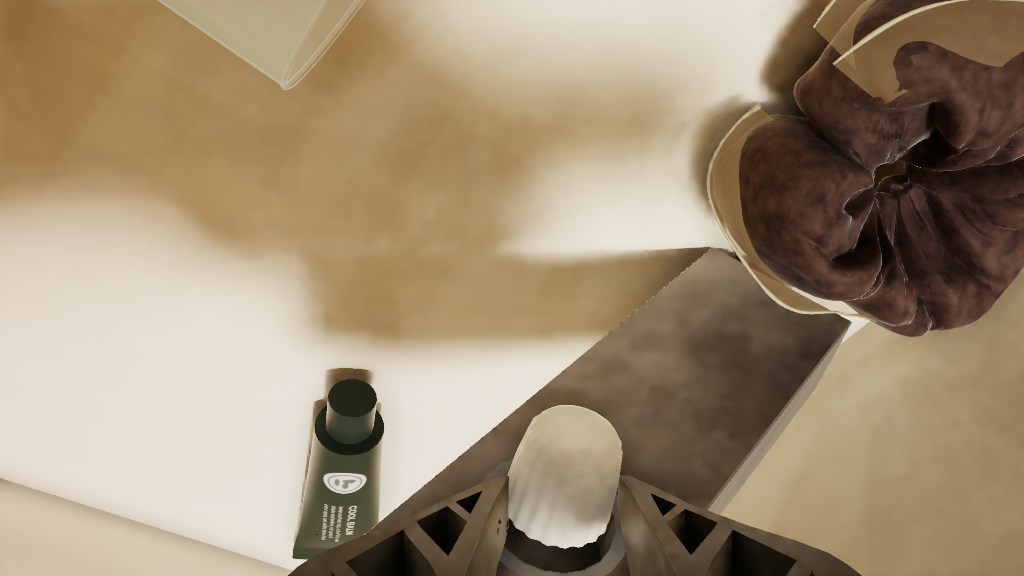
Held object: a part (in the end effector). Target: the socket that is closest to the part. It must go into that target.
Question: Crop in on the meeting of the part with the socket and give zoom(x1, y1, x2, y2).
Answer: zoom(430, 346, 660, 576)
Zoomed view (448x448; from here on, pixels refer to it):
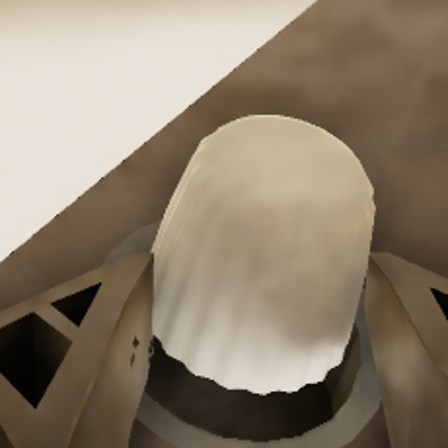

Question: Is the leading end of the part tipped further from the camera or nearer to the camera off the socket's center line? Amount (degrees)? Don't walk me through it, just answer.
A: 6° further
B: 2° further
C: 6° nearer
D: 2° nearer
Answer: C

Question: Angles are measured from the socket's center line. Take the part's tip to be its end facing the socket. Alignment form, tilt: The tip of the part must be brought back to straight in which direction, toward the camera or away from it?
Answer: The tip must be brought back 6° away from the camera.

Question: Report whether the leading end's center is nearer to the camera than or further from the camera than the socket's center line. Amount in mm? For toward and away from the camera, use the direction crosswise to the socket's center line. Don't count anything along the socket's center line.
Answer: nearer, 0.5 mm
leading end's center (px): (244, 309)
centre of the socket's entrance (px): (238, 330)
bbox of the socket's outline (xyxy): [115, 233, 360, 440]
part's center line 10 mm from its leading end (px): (276, 206)
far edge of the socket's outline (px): (268, 241)
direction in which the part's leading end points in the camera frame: [-0.19, 0.84, 0.51]
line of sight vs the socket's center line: 40°
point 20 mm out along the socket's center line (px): (301, 143)
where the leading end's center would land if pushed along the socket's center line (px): (235, 335)
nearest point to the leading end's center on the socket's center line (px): (247, 304)
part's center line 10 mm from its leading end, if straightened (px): (275, 217)
